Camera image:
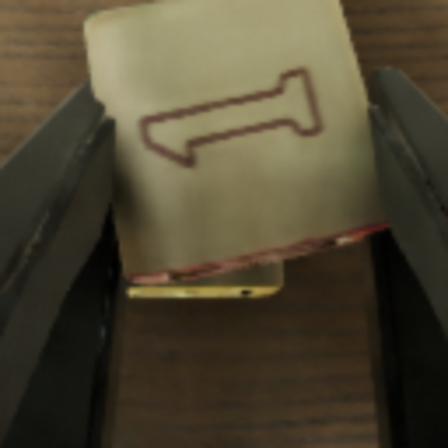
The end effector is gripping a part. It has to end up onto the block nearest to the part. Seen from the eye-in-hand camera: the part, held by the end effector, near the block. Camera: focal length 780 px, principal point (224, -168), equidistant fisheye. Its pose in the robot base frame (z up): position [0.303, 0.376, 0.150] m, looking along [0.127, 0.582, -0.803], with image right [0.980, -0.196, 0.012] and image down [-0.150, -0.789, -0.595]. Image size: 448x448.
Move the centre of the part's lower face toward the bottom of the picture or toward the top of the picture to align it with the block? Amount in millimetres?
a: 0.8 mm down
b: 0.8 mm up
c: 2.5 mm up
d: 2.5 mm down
d

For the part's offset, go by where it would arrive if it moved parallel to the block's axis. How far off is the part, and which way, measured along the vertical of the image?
2.5 mm toward the top

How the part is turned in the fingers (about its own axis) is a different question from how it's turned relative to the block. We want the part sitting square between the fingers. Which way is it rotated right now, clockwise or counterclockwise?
Right now it's rotated counterclockwise, by 12°.

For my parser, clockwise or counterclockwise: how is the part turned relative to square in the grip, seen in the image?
counterclockwise

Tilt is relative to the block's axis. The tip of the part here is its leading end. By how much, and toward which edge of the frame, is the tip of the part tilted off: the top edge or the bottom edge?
2° toward the top edge

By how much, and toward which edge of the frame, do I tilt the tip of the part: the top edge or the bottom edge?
2° toward the bottom edge

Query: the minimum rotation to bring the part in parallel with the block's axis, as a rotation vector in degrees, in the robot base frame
[-2, 0, 0]

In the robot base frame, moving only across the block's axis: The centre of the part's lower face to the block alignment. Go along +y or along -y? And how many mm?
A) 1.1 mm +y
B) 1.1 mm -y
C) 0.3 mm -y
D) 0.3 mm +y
B

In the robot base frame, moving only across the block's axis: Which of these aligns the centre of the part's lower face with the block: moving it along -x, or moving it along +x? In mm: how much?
-x, 7.7 mm

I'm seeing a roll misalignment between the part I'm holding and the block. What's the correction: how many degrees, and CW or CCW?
10° CW

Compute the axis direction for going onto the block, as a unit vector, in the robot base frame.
[0.00, 0.00, -1.00]

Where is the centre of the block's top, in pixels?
(180, 191)

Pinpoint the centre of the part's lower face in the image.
(230, 165)

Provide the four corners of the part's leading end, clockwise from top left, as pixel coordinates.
(113, 84), (303, 49), (353, 242), (149, 285)

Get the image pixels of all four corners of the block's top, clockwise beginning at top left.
(87, 97), (271, 94), (281, 287), (82, 289)

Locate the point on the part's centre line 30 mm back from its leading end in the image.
(237, 117)

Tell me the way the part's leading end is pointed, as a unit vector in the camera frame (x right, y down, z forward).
[-0.02, 0.57, 0.82]

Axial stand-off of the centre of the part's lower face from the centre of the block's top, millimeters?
Can't tell exactly from nearly end-on: about 1 to 14 mm. A look from the side would settle it.

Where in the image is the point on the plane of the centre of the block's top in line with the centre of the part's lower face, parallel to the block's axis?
(229, 176)

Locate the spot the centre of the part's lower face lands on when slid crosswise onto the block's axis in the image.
(177, 181)
